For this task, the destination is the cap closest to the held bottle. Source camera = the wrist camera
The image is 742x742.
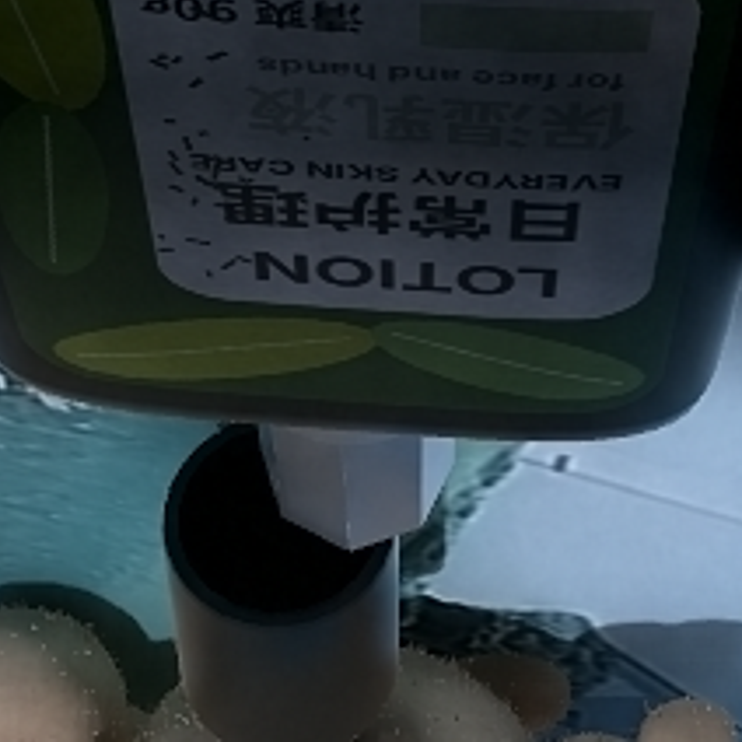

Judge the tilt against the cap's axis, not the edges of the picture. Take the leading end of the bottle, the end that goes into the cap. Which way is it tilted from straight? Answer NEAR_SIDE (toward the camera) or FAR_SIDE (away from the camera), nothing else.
FAR_SIDE

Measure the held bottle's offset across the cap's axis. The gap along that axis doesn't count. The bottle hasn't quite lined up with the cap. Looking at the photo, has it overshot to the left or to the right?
It has overshot to the right.

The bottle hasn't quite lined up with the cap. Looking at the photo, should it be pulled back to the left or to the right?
It should be pulled back to the left.
